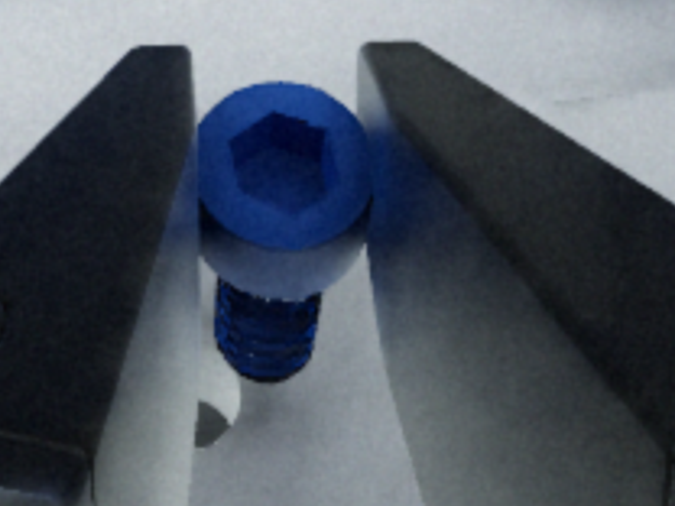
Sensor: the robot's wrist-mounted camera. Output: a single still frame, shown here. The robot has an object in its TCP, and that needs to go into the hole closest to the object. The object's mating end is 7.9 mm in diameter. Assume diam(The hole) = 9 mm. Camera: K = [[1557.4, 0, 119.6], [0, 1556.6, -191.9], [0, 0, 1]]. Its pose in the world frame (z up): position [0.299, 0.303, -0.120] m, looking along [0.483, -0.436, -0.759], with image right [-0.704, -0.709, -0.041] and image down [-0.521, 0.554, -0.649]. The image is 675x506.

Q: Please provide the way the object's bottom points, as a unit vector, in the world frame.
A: [0.00, 0.02, -1.00]
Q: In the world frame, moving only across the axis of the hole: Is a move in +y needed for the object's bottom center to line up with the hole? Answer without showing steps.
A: Yes
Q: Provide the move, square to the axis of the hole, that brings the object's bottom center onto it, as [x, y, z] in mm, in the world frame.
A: [3.3, 5.7, 0.0]
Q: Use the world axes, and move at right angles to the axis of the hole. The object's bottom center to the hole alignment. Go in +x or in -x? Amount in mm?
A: +x, 3 mm
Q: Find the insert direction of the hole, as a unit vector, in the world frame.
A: [0.00, 0.00, -1.00]
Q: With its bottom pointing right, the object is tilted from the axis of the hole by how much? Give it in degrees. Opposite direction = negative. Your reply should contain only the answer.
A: -1
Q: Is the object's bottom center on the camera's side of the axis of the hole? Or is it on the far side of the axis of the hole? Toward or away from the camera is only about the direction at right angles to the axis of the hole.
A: Far side
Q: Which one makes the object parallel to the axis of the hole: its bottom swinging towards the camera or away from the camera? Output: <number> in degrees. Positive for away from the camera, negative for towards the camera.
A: 1
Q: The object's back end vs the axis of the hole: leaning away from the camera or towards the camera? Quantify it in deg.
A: Away, 1 degree
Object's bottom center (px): (264, 333)
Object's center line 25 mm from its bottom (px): (280, 181)
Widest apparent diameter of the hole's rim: 111 px
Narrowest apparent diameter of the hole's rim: 108 px
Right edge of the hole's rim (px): (240, 395)
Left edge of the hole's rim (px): (129, 389)
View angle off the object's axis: 23 degrees
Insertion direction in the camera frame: [0.04, 0.65, 0.76]
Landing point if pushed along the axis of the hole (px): (261, 371)
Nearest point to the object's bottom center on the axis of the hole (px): (183, 355)
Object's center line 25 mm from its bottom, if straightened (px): (275, 185)
